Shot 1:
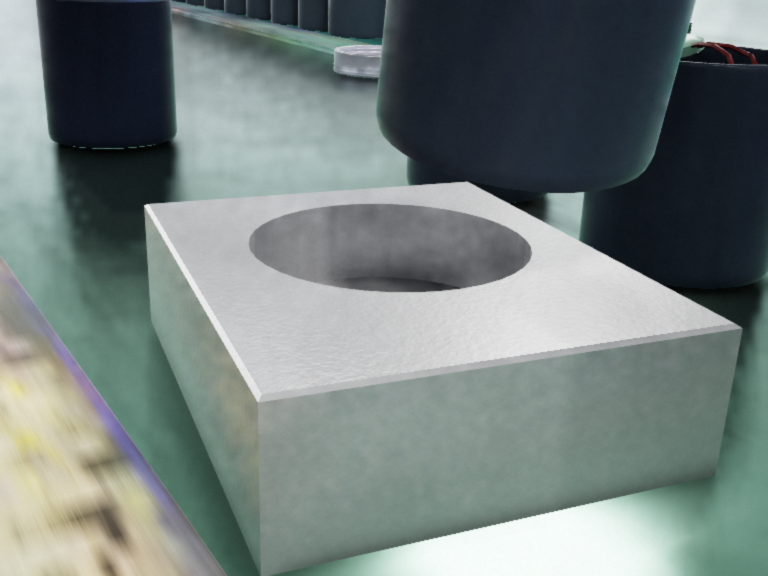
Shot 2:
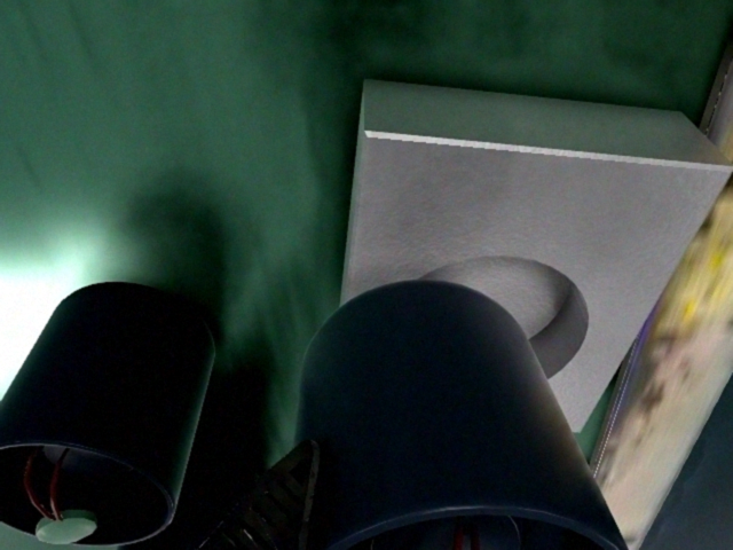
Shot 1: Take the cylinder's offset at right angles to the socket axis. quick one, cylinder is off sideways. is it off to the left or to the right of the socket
to the right

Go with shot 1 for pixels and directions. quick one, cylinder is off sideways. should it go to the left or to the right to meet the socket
to the left

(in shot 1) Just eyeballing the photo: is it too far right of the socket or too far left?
It's too far right.

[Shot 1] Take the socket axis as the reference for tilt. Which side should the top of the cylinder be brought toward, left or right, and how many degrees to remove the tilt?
Left, 4.6°

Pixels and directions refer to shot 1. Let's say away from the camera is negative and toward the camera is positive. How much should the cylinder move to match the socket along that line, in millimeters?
+3.3 mm

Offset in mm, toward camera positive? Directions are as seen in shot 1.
-3.3 mm

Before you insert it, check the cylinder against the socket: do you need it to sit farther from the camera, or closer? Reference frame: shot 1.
Closer

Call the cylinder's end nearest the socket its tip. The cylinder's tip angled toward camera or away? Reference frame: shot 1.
away
